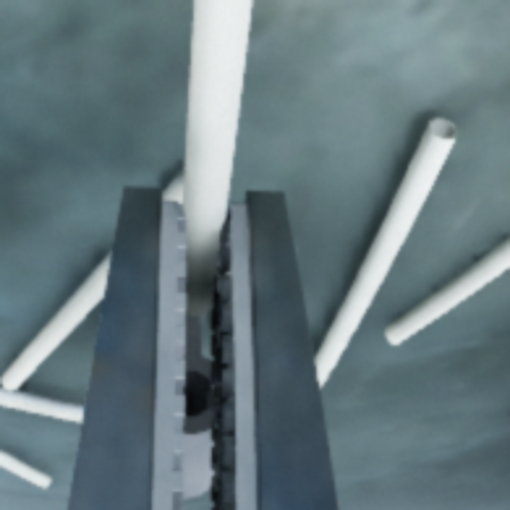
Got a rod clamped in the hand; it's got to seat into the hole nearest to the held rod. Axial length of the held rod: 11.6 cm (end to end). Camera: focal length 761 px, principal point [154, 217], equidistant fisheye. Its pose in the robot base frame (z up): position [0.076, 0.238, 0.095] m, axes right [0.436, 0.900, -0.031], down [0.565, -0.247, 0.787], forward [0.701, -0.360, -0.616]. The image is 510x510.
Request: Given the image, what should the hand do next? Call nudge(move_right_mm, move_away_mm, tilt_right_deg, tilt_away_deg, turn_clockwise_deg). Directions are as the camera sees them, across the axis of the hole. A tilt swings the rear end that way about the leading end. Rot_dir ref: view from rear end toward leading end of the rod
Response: nudge(-0.2, 3.6, -1, -1, 0)
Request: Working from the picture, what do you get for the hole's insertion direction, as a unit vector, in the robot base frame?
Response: [0.91, -0.42, 0.00]
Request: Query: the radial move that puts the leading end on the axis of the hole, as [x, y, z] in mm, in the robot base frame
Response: [0.0, 0.0, -3.6]
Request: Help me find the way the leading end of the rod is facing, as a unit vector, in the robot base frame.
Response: [0.90, -0.45, 0.01]
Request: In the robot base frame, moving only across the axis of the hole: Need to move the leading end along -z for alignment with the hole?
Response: yes
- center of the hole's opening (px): [188, 393]
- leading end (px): [195, 300]
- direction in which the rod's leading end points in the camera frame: [-0.01, 0.62, 0.78]
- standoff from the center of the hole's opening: 39.2 mm
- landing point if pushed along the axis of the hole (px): [188, 410]
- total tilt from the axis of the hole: 1°
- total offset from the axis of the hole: 3.6 mm
